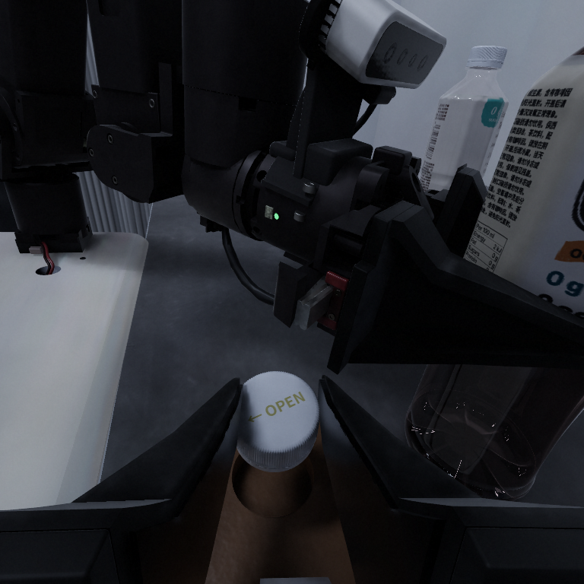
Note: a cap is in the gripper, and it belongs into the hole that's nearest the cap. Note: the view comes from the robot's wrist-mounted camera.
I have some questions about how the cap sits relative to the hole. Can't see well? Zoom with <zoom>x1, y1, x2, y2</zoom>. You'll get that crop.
<zoom>170, 390, 360, 580</zoom>
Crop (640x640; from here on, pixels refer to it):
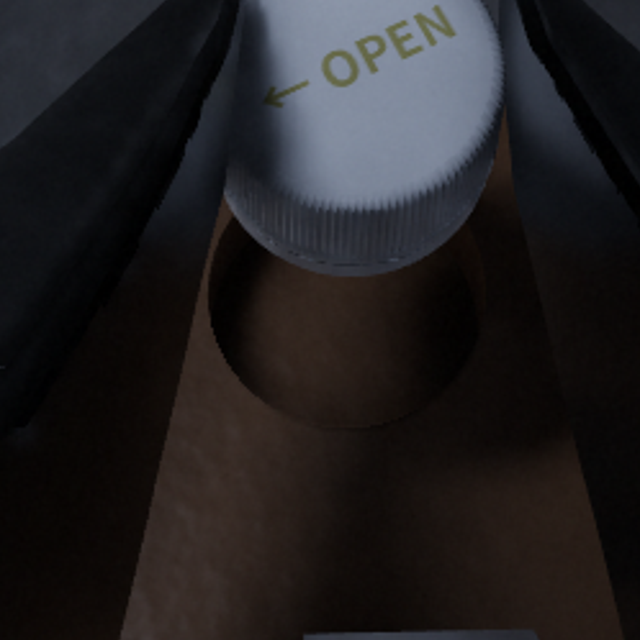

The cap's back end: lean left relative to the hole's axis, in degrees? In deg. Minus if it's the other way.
0

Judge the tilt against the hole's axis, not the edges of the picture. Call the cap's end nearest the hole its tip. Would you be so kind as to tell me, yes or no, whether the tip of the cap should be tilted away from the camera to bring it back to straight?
No

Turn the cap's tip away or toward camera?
toward

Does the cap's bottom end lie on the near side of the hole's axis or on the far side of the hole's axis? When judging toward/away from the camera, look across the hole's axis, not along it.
Far side

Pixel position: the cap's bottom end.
(353, 129)

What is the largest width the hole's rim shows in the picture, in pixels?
278

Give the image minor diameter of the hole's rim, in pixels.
269

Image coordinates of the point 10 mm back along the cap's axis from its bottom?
(356, 83)

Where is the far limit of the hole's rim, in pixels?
(356, 157)

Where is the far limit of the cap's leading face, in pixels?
(362, 6)

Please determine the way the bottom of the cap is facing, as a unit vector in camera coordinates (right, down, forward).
[-0.06, 0.75, 0.66]

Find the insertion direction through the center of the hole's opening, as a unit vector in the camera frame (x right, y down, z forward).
[-0.07, 0.86, 0.51]

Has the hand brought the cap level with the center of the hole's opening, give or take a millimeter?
No

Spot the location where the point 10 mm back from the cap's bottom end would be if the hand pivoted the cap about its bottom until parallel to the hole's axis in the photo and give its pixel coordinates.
(358, 66)

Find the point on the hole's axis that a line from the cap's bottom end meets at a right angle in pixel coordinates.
(358, 138)

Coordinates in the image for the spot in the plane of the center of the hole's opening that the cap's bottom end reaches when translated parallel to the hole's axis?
(344, 270)
